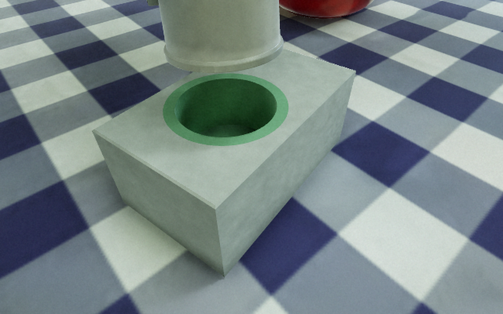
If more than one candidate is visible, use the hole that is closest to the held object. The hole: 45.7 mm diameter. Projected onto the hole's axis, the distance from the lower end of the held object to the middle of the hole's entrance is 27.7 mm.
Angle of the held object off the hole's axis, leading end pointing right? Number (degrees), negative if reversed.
2

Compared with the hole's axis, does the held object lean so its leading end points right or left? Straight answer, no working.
right

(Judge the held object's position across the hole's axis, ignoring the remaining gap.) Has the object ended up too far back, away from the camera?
No

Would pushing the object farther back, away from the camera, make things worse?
No

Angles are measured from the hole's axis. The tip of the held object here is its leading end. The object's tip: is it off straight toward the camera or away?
Toward, by 5°.

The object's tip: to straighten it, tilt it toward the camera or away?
Away, by 5°.
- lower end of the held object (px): (224, 48)
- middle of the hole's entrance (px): (226, 104)
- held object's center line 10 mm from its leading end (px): (221, 21)
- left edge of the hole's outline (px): (174, 107)
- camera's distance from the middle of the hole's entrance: 14.7 cm
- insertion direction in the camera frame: [0.01, 0.72, 0.69]
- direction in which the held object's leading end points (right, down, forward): [0.05, 0.78, 0.62]
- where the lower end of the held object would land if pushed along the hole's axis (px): (228, 108)
